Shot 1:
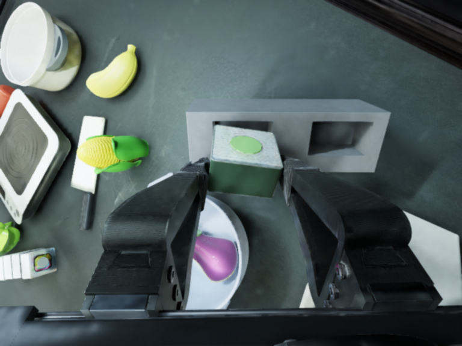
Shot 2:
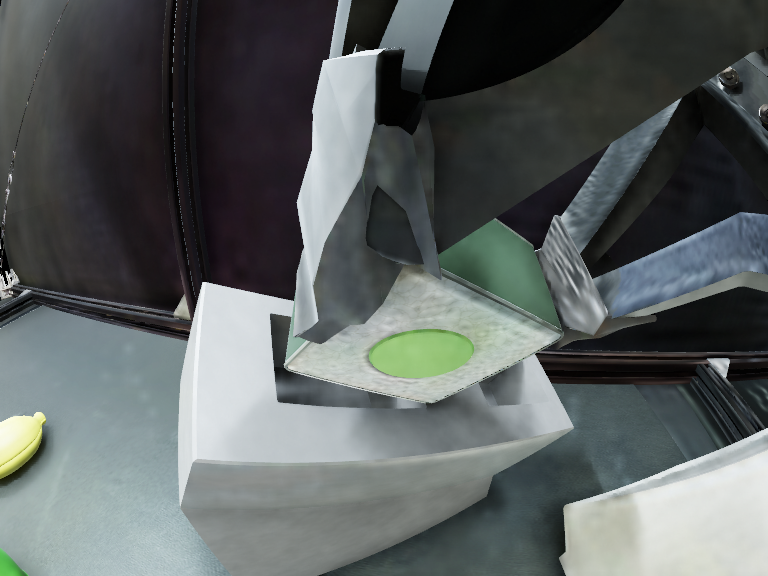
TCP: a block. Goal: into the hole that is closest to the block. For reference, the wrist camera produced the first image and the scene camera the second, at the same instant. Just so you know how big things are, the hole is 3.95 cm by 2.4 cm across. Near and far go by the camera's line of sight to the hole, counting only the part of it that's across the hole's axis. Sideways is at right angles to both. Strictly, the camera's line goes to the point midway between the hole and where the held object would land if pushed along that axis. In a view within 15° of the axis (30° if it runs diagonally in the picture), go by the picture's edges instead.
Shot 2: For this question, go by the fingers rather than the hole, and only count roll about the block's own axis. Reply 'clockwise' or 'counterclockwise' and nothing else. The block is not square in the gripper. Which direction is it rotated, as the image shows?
clockwise
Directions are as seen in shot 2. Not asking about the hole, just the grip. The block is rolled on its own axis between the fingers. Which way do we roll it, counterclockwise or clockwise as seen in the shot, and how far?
Counterclockwise, 9.3°
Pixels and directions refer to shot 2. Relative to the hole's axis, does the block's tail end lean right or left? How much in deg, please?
8.5 deg right
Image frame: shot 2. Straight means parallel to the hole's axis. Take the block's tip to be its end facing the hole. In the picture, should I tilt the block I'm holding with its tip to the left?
No
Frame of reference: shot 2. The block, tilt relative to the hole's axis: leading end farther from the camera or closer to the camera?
Farther
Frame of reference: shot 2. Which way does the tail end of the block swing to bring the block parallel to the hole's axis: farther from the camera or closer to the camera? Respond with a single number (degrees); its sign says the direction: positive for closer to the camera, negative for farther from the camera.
-8.2
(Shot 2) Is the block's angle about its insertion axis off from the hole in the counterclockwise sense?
No.
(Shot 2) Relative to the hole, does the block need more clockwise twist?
No.
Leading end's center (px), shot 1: (241,143)
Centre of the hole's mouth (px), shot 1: (242,138)
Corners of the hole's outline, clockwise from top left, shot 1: (212,120), (273,121), (270,155), (213,155)
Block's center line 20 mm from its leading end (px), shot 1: (242,161)
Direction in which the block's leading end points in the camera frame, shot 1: [0.00, -0.61, 0.79]
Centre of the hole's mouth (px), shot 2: (350,363)
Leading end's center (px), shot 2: (364,346)
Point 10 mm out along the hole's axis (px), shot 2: (371,339)
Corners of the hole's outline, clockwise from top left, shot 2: (269,312), (401,335), (427,408), (277,403)
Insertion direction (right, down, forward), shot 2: [-0.52, 0.67, 0.53]
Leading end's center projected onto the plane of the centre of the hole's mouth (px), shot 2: (348,364)
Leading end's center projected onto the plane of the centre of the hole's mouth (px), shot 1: (241,139)
